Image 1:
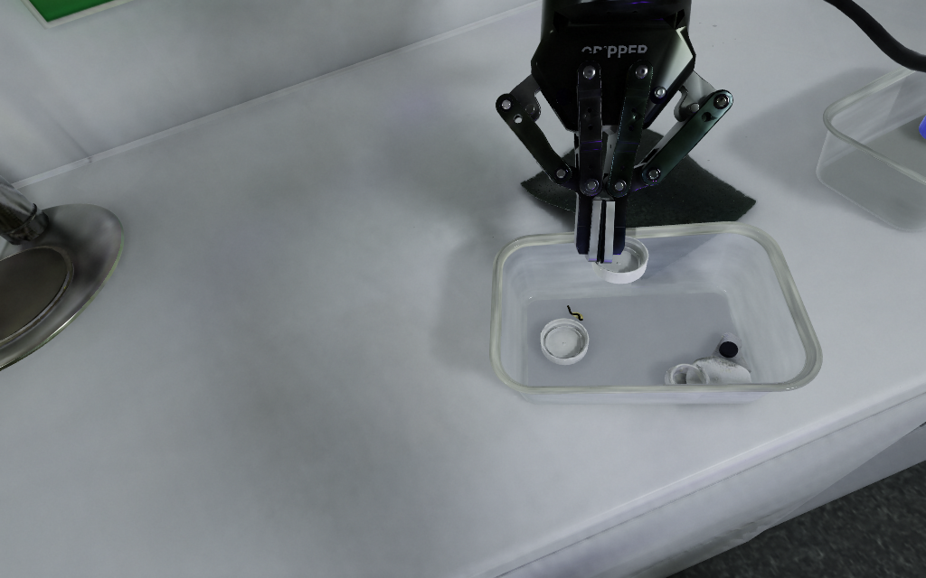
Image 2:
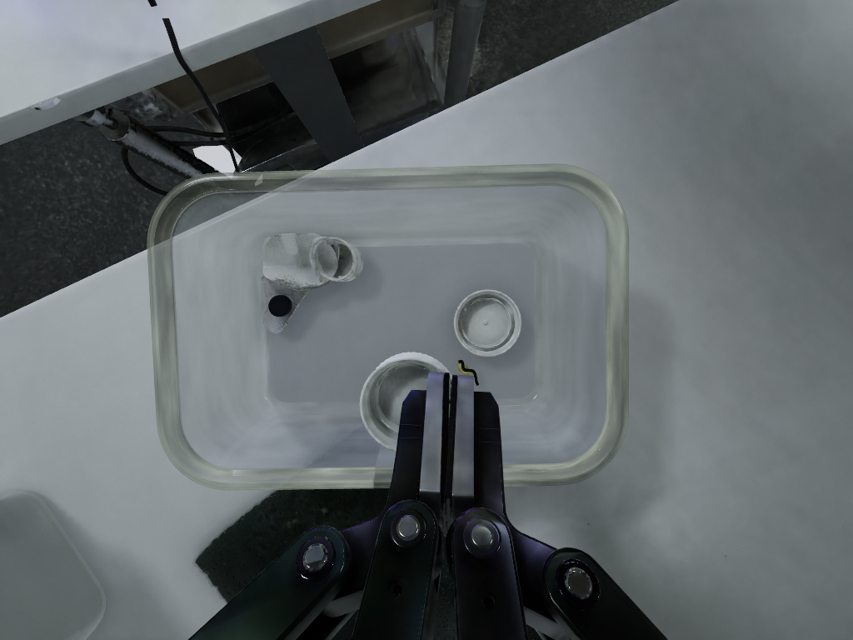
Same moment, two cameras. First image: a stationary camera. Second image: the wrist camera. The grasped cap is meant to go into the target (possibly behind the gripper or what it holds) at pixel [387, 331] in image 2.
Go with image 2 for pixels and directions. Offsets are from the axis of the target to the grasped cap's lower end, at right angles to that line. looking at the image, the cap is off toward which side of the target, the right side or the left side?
the right side

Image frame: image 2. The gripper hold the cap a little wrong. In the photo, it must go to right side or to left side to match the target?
Left side

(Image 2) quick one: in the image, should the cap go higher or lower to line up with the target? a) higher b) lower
a

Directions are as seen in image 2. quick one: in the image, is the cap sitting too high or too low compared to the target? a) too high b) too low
b

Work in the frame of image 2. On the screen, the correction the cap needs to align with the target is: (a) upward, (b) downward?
(a) upward

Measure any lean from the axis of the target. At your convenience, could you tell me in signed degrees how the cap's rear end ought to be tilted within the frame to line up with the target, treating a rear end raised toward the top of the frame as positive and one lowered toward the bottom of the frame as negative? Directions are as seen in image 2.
+4°
